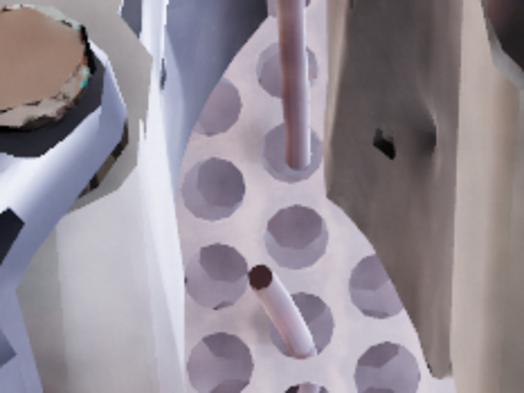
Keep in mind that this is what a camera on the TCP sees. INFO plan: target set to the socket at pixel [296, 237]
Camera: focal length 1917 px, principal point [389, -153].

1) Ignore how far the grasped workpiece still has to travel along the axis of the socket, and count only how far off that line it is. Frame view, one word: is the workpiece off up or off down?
up
